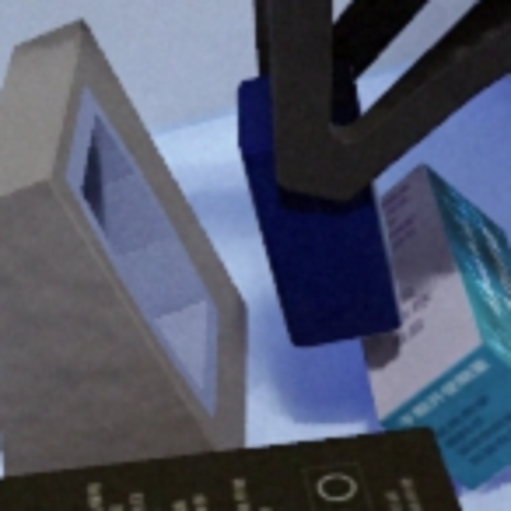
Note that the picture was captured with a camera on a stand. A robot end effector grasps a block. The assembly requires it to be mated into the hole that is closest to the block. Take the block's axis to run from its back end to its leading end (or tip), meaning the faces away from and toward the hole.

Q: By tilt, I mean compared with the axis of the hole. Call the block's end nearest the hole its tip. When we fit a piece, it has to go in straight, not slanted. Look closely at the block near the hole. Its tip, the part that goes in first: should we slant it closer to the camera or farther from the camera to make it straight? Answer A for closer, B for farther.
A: B
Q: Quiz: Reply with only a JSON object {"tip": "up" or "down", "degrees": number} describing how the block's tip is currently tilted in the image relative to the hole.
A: {"tip": "up", "degrees": 9.5}
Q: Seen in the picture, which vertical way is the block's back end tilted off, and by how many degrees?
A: Down, 9.5°
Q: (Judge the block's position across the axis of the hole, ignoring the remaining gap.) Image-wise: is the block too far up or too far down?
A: Too far down
